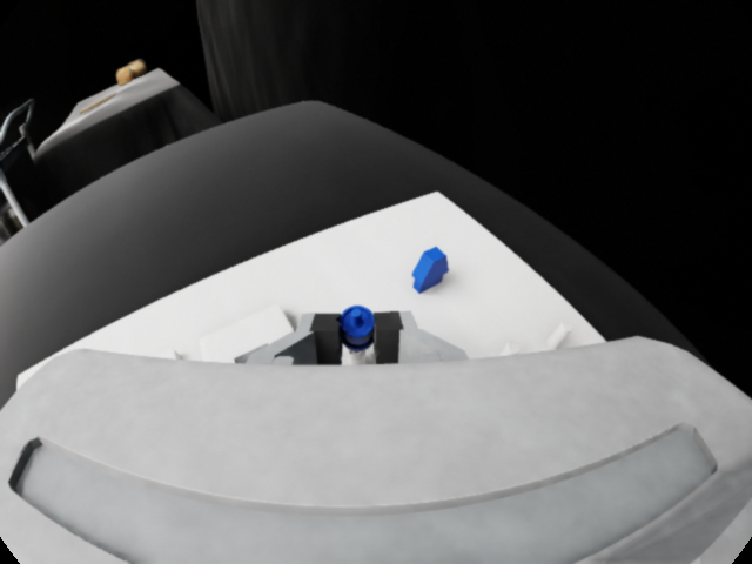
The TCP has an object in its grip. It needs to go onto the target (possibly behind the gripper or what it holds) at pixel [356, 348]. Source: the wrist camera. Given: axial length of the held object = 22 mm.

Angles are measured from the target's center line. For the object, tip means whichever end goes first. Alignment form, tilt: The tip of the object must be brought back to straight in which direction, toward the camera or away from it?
The tip must be brought back 9° toward the camera.

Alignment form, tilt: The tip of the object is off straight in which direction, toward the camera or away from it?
The tip is off straight by 9° away from the camera.

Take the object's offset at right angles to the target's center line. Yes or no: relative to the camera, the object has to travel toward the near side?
No

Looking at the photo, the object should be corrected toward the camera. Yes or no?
No

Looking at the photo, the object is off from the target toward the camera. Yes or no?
Yes
